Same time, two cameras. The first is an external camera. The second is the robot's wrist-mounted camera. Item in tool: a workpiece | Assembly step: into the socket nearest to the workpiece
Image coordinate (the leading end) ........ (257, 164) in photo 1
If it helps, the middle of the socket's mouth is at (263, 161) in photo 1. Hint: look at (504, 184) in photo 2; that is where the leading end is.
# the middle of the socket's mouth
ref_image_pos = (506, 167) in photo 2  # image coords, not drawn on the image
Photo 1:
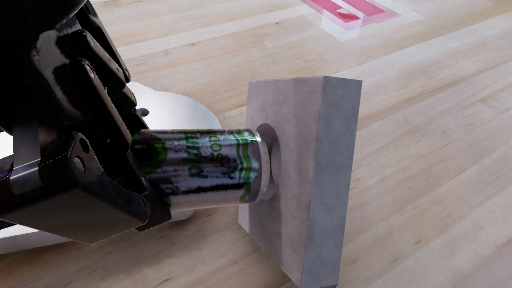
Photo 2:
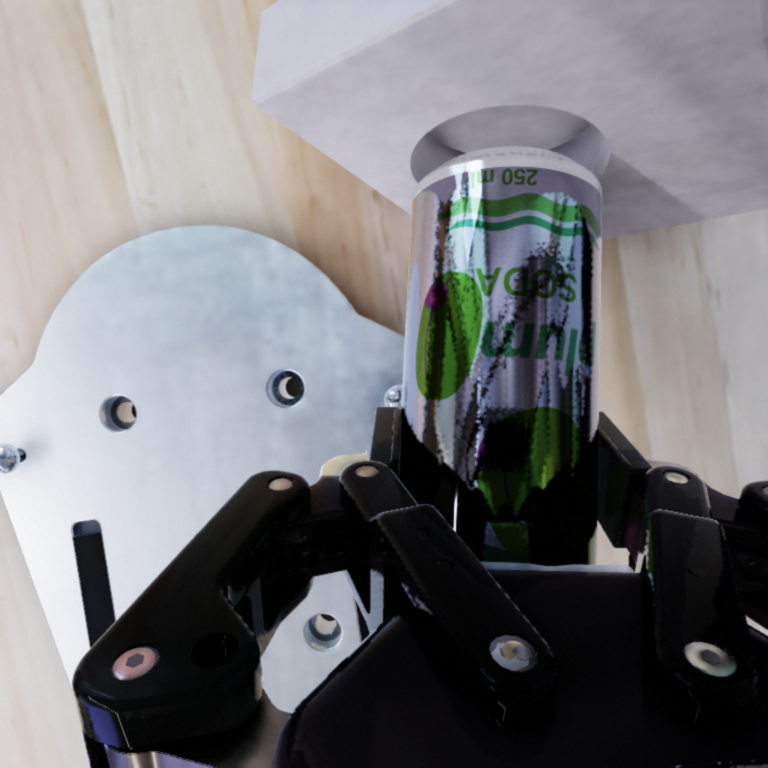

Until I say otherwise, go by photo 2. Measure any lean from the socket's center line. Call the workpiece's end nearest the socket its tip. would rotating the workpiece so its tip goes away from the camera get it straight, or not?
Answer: yes

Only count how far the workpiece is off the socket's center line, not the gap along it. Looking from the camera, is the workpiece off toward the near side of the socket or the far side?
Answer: Far side

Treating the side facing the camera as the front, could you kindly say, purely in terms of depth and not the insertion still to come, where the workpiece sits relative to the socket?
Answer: Behind it
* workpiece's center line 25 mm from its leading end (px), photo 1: (224, 166)
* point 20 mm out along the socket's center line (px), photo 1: (237, 161)
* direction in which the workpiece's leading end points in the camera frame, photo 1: [0.93, -0.03, 0.37]
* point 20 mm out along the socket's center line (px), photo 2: (503, 233)
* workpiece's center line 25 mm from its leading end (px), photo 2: (501, 268)
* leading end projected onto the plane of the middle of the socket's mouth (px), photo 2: (504, 174)
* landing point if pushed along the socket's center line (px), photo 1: (261, 164)
